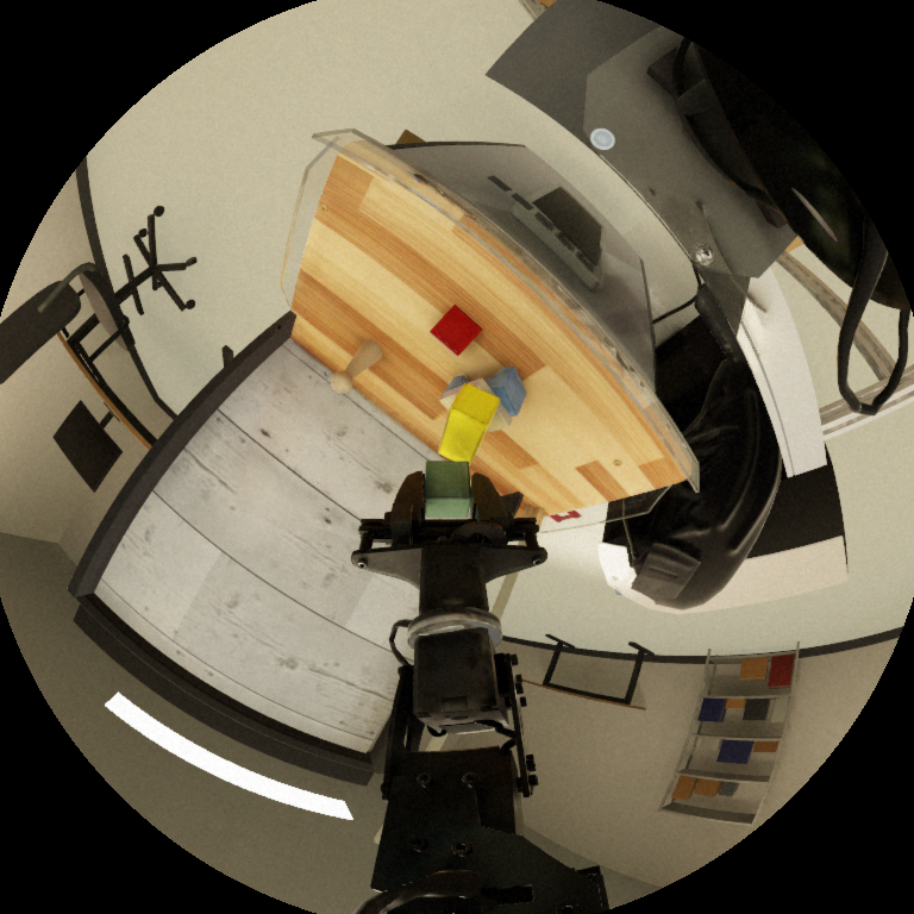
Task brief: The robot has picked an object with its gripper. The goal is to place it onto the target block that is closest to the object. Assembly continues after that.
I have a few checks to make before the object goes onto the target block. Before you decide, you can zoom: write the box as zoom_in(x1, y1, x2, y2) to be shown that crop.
zoom_in(370, 390, 520, 540)
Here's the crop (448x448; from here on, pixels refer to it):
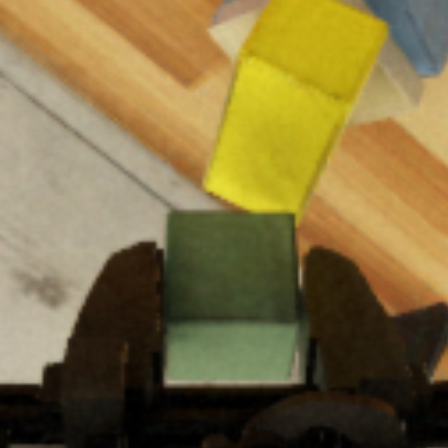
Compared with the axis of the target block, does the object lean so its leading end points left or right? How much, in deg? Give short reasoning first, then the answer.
Leading end at [228, 244]
20 mm back along its center line: [230, 317]
If it were straight, that would be at [192, 312]
The difference has a component of 35.4 px right
At about 4.38 px/mm, that's 35.4 / 4.38 = 8.1 mm
Its tail end leans asin(8.1 / 20) = 24° that way, so its leading end points left
=> left, 24°
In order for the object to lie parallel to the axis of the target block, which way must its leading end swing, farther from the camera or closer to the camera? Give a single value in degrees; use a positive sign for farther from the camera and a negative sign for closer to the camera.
-9
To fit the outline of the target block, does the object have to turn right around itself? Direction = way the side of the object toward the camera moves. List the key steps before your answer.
Across its leading end, its midline runs from [166, 244] to [290, 244]
Matched to the target block, that would run from [167, 238] to [288, 249]
So it's rolled about 8° left
=> yes
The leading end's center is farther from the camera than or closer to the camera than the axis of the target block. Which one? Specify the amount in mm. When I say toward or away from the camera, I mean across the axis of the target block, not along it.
farther, 7.1 mm
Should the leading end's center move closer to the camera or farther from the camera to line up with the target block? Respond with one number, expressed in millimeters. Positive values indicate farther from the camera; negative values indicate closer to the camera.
-7.1
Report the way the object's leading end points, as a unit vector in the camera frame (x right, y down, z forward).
[-0.04, -0.80, 0.60]
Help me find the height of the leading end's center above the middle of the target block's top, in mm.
23.6 mm
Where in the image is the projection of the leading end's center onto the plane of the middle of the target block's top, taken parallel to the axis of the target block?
[267, 171]
